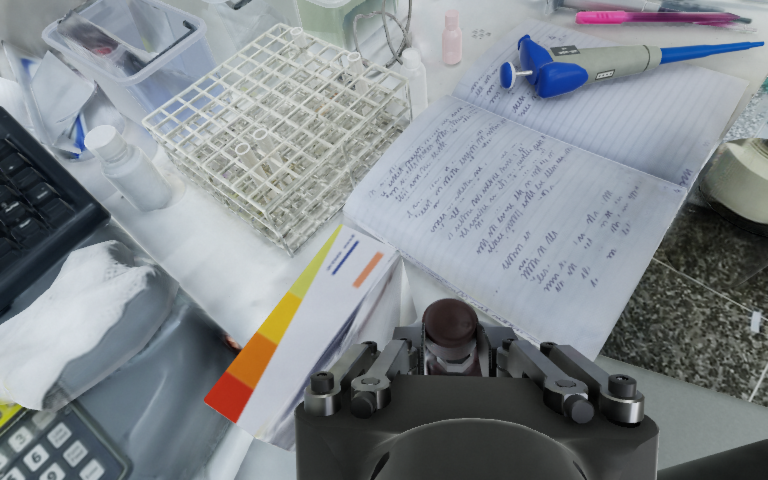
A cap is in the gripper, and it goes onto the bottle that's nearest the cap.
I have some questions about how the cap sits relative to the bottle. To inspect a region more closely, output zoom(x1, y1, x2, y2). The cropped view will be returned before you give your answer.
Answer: zoom(400, 280, 540, 420)
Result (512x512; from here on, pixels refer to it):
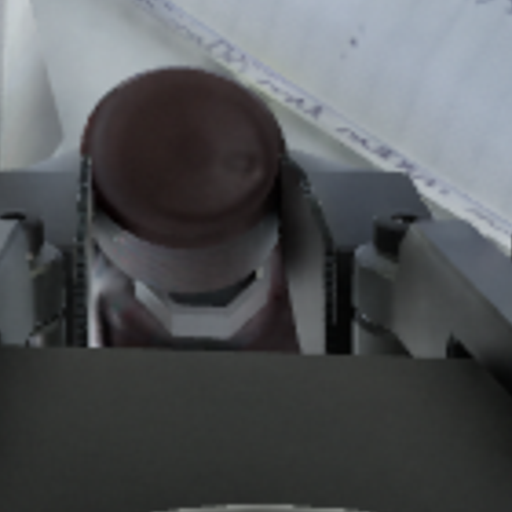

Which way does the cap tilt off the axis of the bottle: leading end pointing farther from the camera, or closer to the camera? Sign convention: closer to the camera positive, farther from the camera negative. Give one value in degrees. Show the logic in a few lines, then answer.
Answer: If it were straight, the cap would be seen about 20° from end-on
It's seen about 27° from end-on
Its top leans 27 - 20 = 7° farther from the camera, so its leading end points closer to the camera
Answer: 7

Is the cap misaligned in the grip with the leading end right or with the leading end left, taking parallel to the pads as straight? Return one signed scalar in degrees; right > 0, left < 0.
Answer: 1

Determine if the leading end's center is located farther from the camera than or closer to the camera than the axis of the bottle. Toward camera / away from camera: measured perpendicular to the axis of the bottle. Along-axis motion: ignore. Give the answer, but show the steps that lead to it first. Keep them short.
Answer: Leading end at (184, 202), bottle at (202, 248)
Gap along the axis ≈ 32.9 mm
Pushed straight on, it lands at (184, 278)
Its miss has a component of 30.4 px closer to the camera
Scale that way ≈ 6.25 px/mm
Offset = 30.4 / 6.25 = 4.9 mm
Answer: closer

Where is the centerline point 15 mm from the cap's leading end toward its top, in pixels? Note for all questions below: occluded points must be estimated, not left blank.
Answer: (185, 149)

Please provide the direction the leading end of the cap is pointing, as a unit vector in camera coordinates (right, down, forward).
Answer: [0.10, 0.63, 0.77]

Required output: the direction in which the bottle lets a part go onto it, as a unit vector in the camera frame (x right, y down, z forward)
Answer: [0.13, 0.53, 0.84]

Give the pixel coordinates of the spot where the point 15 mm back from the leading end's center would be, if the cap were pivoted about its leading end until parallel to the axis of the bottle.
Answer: (183, 162)

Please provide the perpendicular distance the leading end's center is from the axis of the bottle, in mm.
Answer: 5.6 mm
